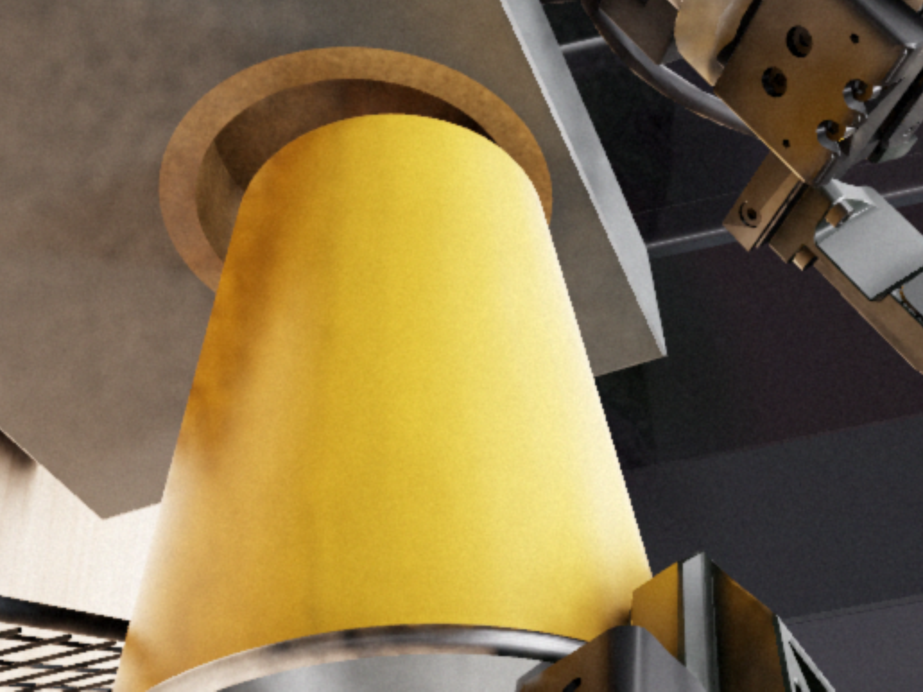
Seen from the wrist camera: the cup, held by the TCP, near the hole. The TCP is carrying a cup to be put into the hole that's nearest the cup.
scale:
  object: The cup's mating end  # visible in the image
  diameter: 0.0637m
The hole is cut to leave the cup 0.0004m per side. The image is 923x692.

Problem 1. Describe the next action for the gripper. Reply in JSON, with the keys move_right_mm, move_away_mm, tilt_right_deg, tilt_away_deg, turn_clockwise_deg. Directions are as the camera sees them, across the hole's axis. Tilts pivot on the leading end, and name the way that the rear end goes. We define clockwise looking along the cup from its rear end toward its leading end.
{"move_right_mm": -6.7, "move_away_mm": 3.4, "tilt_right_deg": -2, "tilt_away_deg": 0, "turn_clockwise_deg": 0}
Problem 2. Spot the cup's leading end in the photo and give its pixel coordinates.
(392, 227)
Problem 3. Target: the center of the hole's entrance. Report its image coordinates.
(359, 209)
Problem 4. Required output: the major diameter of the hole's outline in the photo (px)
322 px
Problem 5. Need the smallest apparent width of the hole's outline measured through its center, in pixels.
239 px
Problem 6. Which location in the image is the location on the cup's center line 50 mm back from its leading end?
(396, 429)
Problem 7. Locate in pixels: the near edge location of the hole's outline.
(362, 78)
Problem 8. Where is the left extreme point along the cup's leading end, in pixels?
(240, 224)
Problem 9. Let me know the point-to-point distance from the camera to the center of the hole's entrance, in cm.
25.5 cm
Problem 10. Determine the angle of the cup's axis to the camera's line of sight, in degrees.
42.6°
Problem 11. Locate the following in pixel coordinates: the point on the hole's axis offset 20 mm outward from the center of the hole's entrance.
(355, 279)
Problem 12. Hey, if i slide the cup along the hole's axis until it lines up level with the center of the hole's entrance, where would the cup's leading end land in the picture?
(393, 198)
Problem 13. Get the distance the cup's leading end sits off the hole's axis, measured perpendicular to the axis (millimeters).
7.5 mm
